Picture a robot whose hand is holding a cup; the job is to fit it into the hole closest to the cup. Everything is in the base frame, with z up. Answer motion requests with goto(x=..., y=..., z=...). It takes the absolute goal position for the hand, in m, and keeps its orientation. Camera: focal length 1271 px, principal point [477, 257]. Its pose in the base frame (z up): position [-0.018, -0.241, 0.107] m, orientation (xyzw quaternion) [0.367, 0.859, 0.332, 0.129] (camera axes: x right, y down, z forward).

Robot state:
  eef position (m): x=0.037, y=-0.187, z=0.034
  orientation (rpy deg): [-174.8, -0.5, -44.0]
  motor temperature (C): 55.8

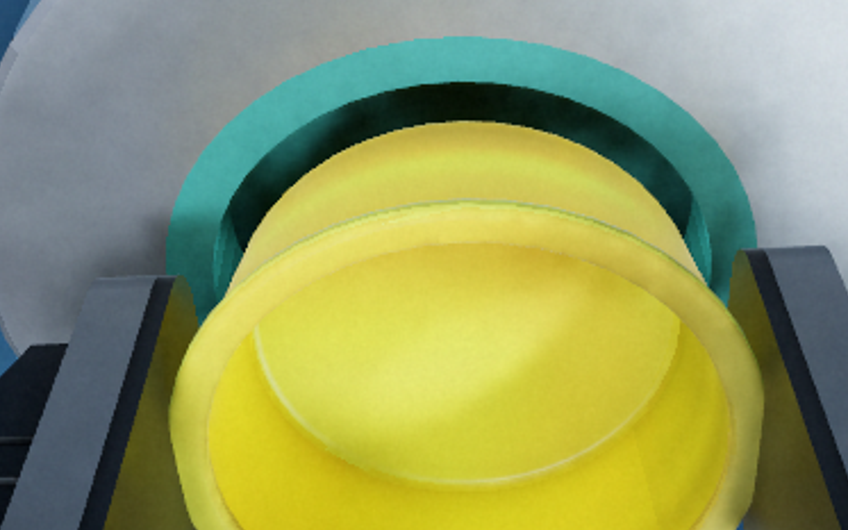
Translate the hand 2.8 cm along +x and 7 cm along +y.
goto(x=0.065, y=-0.117, z=0.034)
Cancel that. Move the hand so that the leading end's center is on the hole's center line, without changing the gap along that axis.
goto(x=0.037, y=-0.187, z=0.034)
